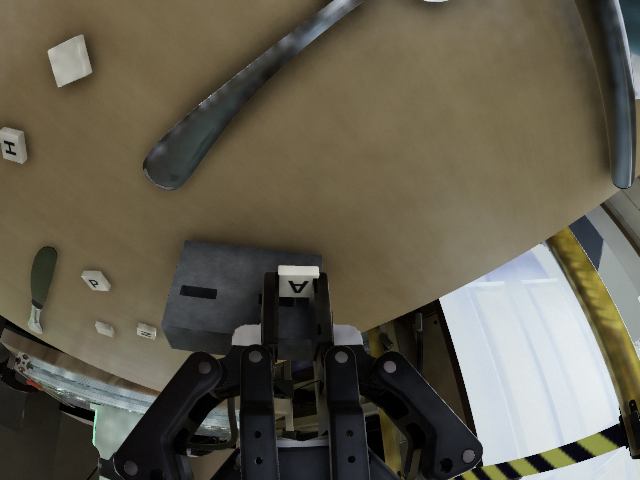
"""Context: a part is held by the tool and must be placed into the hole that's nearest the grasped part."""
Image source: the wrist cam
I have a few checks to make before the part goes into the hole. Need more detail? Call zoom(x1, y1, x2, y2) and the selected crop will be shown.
zoom(240, 240, 360, 360)
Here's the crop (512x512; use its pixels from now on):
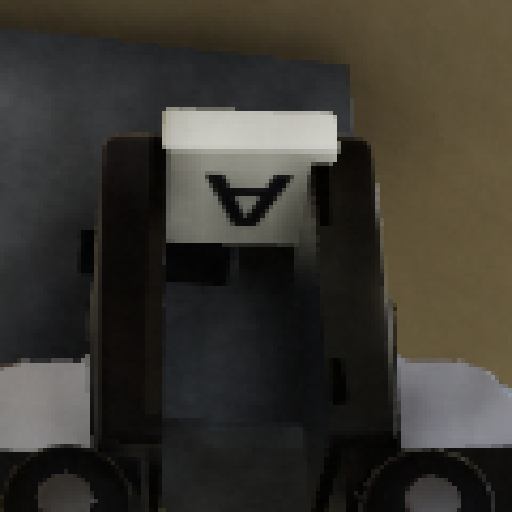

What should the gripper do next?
Tilt the part's back end 6° right, pivoting on its leading end. Move the part 8.8 mm left and 2.7 mm toward the camera. Then guide it straight in.

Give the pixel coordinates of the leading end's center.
(241, 226)

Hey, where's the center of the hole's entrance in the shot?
(158, 258)

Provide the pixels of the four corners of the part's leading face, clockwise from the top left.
(162, 205), (319, 208), (322, 248), (161, 245)

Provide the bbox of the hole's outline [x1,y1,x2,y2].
[76, 229, 237, 287]

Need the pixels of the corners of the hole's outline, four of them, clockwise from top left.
(79, 229), (237, 243), (237, 287), (76, 273)

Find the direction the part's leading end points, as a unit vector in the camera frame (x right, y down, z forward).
[-0.11, 0.70, 0.71]

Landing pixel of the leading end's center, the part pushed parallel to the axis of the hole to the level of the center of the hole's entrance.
(232, 258)

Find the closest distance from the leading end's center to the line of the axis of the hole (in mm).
9.2 mm
